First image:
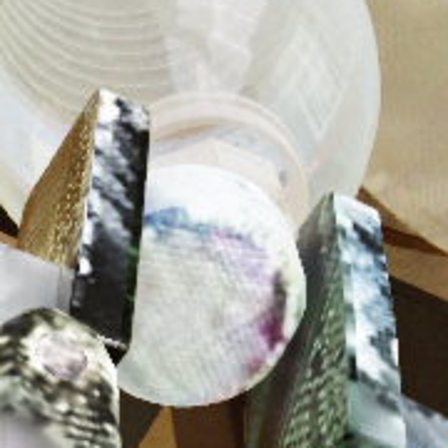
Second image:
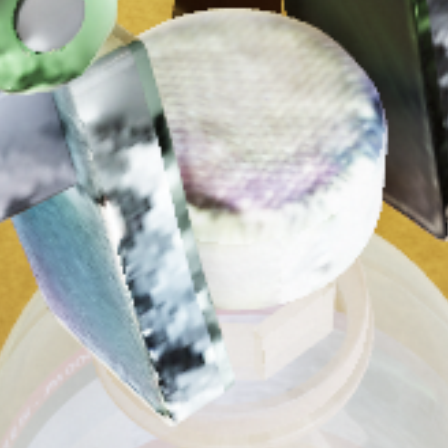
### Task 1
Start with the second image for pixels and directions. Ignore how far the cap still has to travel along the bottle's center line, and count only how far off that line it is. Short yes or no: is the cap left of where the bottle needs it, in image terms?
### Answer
No
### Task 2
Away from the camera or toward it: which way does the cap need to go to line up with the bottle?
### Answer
toward
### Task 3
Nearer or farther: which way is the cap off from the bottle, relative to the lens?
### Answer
Farther
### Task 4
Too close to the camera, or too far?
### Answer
Too far.
